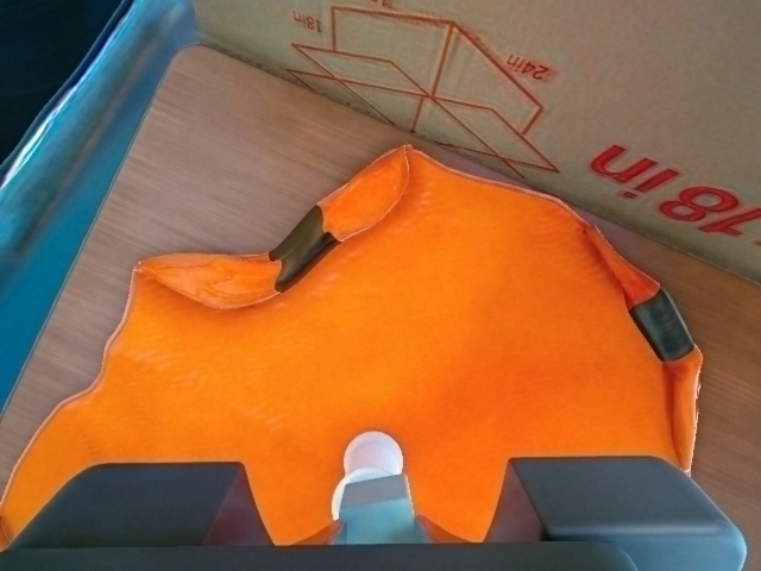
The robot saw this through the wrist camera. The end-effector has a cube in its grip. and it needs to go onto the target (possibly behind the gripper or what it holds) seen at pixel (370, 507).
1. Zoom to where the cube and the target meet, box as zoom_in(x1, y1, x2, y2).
zoom_in(250, 371, 450, 571)
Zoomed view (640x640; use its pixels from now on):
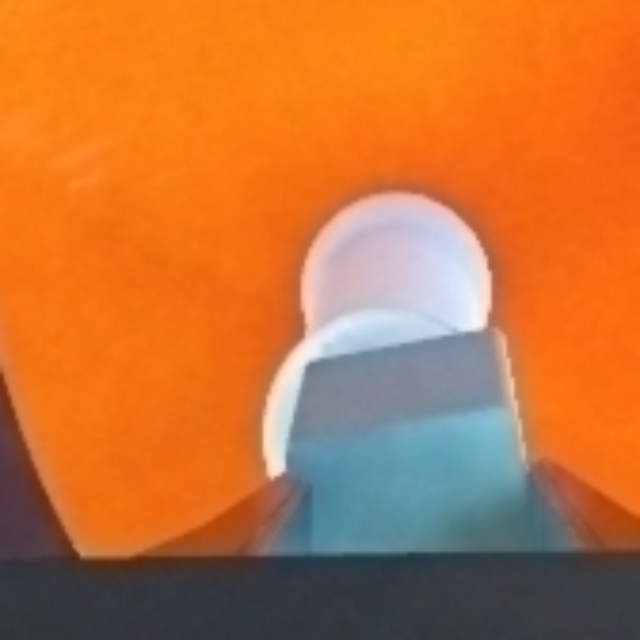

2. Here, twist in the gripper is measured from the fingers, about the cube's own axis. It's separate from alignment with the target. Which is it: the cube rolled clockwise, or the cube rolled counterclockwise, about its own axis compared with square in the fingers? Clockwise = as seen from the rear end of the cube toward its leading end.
Counterclockwise

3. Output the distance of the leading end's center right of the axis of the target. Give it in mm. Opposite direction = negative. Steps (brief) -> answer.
Leading end at (418, 440), target at (385, 437)
Gap along the axis ≈ 0.5 mm
Pushed straight on, it lands at (418, 438)
Its miss has a component of 33.1 px right
Scale that way ≈ 8.45 px/mm
Offset = 33.1 / 8.45 = 3.9 mm
Answer: +3.9

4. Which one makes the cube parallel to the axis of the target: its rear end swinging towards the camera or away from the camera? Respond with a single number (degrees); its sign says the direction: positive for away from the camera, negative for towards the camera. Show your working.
If it were straight, the cube would be seen about 25° from end-on
It's seen about 24° from end-on
Its rear end leans 25 - 24 = 1° towards the camera, so its leading end points away from the camera
Answer: +1

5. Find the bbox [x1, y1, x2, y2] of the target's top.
[263, 311, 509, 566]

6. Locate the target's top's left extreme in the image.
(261, 433)

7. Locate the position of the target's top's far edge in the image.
(381, 567)

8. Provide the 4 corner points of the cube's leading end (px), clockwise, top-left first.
(302, 358), (501, 321), (537, 524), (335, 561)

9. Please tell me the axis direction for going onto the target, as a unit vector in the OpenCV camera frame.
[0.00, 0.07, 1.00]

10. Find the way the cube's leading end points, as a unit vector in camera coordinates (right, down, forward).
[0.00, 0.09, 1.00]
